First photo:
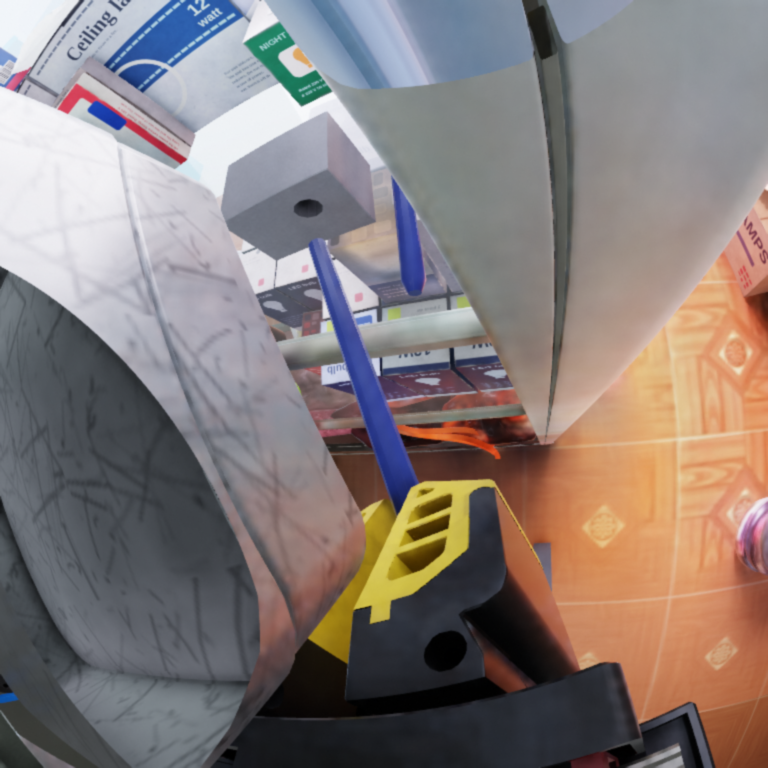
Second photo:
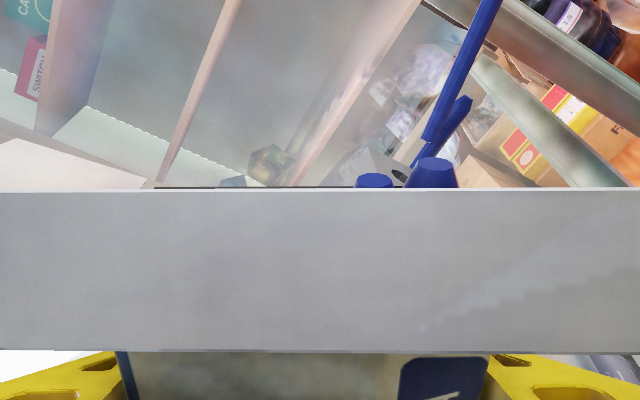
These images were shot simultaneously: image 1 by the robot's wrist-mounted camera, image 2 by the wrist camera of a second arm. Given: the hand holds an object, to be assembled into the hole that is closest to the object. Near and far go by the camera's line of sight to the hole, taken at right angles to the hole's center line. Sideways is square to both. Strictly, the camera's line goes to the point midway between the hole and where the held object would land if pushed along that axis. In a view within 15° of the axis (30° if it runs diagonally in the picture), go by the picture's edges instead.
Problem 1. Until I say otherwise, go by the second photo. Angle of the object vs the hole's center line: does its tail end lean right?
no
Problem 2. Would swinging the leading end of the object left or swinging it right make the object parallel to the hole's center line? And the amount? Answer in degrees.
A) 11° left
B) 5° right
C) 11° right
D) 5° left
A
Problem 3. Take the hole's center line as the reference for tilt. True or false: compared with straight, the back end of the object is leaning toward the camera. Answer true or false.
false
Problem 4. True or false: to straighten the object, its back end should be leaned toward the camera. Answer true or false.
true
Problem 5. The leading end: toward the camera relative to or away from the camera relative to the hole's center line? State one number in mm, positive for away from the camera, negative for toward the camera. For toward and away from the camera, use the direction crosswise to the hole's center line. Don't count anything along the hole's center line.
3.9
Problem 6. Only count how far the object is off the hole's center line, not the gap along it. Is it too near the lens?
No
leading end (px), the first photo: (316, 244)
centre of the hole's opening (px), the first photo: (308, 208)
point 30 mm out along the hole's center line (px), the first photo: (308, 261)
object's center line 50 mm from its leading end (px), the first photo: (348, 336)
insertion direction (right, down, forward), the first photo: [-0.09, -0.97, 0.22]
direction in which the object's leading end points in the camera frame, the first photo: [-0.33, -0.86, 0.38]
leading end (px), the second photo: (427, 141)
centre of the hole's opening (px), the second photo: (402, 177)
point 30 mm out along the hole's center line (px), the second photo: (436, 129)
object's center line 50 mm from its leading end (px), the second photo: (471, 46)
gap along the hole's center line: 21.7 mm
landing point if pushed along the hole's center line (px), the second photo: (403, 175)
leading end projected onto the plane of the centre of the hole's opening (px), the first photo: (316, 207)
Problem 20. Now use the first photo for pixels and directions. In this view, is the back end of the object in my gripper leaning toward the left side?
No
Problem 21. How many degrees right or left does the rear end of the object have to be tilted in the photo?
12° left.
